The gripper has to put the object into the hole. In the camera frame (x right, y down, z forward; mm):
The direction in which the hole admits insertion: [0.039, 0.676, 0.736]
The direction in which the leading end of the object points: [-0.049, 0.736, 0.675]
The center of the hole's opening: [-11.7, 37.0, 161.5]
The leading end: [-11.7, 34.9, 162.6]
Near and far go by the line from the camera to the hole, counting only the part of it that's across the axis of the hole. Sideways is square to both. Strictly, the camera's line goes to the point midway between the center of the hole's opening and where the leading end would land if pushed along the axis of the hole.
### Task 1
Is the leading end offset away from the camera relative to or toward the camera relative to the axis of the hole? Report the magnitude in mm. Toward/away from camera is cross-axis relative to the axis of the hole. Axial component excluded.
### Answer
2 mm away

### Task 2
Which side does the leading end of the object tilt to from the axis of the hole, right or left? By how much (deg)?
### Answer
6.0 degrees left

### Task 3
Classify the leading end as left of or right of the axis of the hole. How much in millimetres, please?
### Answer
0 mm

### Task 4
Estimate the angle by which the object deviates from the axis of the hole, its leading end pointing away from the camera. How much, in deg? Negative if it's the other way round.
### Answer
-3.8
